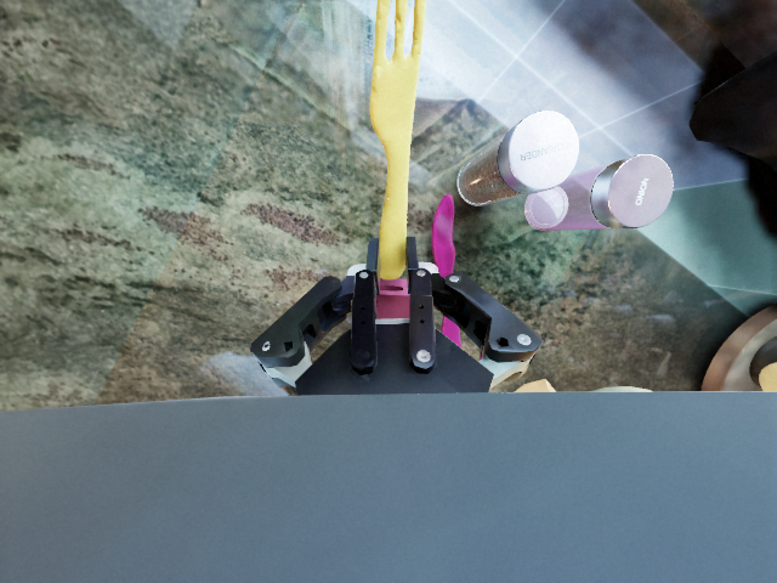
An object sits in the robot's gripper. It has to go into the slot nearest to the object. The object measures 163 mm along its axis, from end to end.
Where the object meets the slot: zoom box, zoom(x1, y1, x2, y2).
zoom(320, 180, 450, 310)
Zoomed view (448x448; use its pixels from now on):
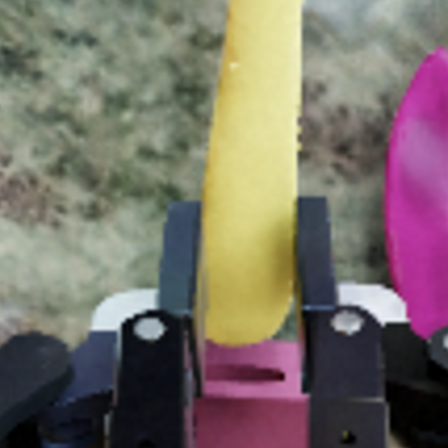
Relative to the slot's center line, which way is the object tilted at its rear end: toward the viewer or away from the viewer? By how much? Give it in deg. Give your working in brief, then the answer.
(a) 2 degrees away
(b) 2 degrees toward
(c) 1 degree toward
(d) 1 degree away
If it were straight, the object would be seen about 49° from end-on
It's seen about 47° from end-on
Its rear end leans 49 - 47 = 2° toward the viewer, so its leading end points away from the viewer
Final answer: b
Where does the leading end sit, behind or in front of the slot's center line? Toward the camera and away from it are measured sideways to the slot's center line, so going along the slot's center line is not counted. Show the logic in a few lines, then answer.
Leading end at (239, 343), slot at (233, 373)
Gap along the axis ≈ 2.6 mm
Pushed straight in, it lands at (237, 352)
Its miss has a component of 21.9 px away from the viewer
Scale that way ≈ 2.9 px/mm
Offset = 21.9 / 2.9 = 7.6 mm
Final answer: Behind
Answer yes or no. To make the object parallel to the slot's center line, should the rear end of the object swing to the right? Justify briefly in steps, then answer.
Leading end at (239, 343)
50 mm back along its center line: (245, 154)
If it were straight, that would be at (278, 154)
The difference has a component of 31.6 px to the left
At about 5.12 px/mm, that's 31.6 / 5.12 = 6.2 mm
Its rear end leans asin(6.2 / 50) = 7° that way, so its leading end points to the right
Final answer: Yes
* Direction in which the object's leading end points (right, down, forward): [-0.02, 0.71, 0.71]
